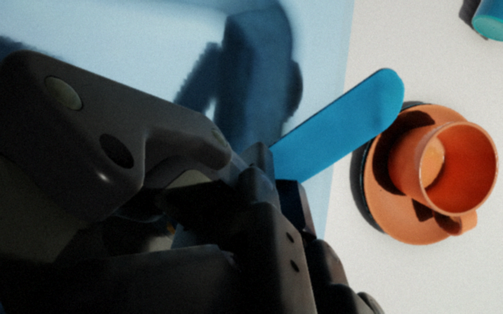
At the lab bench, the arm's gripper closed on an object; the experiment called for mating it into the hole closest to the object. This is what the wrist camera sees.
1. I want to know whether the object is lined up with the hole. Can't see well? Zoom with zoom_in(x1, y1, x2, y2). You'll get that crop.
zoom_in(120, 180, 220, 280)
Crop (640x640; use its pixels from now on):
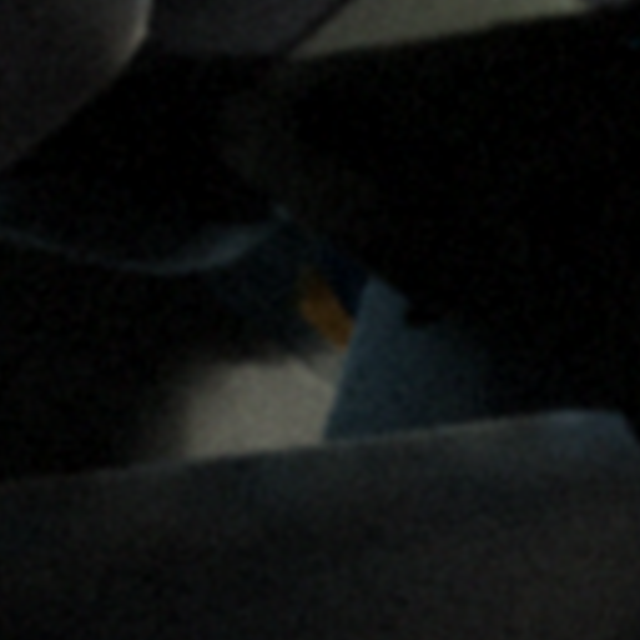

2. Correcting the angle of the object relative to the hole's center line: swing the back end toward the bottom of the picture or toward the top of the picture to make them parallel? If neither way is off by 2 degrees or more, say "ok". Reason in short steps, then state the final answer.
Leading end at (369, 324)
10 mm back along its center line: (475, 255)
If it were straight, that would be at (471, 239)
The difference has a component of 14.9 px toward the bottom of the picture
At about 15.91 px/mm, that's 14.9 / 15.91 = 0.9 mm
Its back end leans asin(0.9 / 10) = 5° that way, so its leading end points toward the top of the picture
Answer: up

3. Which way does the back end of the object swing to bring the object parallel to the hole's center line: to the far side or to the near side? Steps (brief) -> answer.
If it were straight, the object would be seen about 55° from end-on
It's seen about 51° from end-on
Its back end leans 55 - 51 = 4° to the near side, so its leading end points to the far side
Answer: far side

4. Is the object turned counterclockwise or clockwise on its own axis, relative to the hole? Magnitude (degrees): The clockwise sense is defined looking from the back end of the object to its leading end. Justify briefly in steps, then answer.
Across its leading end, its midline runs from (313, 260) to (425, 388)
Matched to the hole, that would run from (307, 268) to (429, 379)
So it's rolled about 10° clockwise
Answer: clockwise, 10 degrees

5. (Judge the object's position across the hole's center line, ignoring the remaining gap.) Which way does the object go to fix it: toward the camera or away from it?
Away from the camera, 2.3 mm.

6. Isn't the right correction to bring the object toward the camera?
No
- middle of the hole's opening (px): (408, 372)
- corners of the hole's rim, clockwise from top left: (316, 270), (512, 429), (499, 473), (298, 311)
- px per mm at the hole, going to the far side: 9.1
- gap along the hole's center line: 1.7 mm
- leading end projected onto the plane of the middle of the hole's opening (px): (352, 338)
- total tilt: 7 degrees
